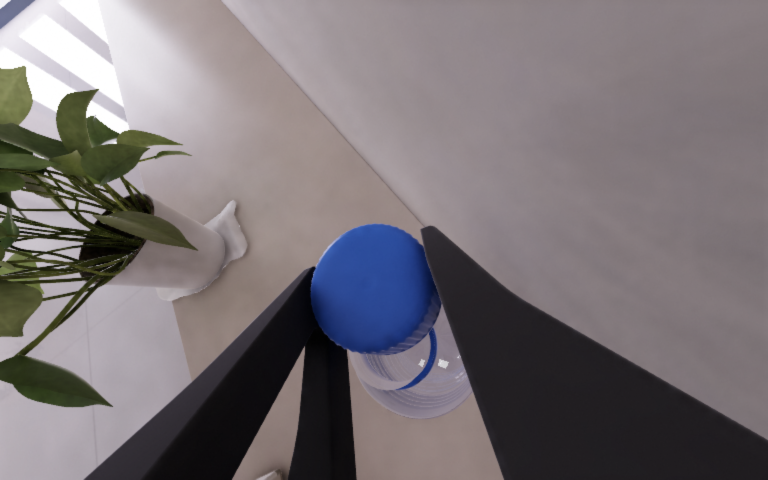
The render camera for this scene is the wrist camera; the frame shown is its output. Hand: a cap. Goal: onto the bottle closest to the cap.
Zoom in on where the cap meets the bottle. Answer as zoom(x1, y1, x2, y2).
zoom(230, 190, 490, 450)
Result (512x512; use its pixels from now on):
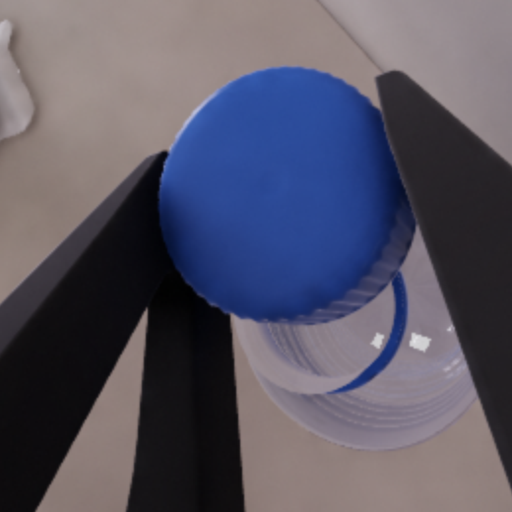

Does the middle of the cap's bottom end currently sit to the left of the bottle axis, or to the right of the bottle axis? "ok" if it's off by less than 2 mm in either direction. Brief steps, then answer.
Leading end at (303, 201), bottle at (306, 303)
Gap along the axis ≈ 19.7 mm
Pushed straight on, it lands at (336, 218)
Its miss has a component of 30.3 px right
Scale that way ≈ 5.92 px/mm
Offset = 30.3 / 5.92 = 5.1 mm
=> right

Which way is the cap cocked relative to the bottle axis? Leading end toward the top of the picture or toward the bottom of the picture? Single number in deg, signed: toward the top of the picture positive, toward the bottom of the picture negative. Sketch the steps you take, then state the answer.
Leading end at (303, 201)
10 mm back along its center line: (277, 185)
If it were straight, that would be at (279, 189)
The difference has a component of 4.1 px toward the top of the picture
At about 8.78 px/mm, that's 4.1 / 8.78 = 0.5 mm
Its back end leans asin(0.5 / 10) = 3° that way, so its leading end points toward the bottom of the picture
=> -3

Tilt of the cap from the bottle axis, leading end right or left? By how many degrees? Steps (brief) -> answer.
Leading end at (303, 201)
10 mm back along its center line: (277, 185)
If it were straight, that would be at (279, 189)
The difference has a component of 2.1 px left
At about 8.34 px/mm, that's 2.1 / 8.34 = 0.3 mm
Its back end leans asin(0.3 / 10) = 2° that way, so its leading end points right
=> right, 2°

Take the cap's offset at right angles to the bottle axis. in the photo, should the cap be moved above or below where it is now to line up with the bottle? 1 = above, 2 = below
2

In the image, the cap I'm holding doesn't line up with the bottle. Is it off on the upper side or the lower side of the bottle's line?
upper
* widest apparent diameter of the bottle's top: 172 px
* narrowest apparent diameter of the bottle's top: 153 px
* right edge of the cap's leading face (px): (418, 196)
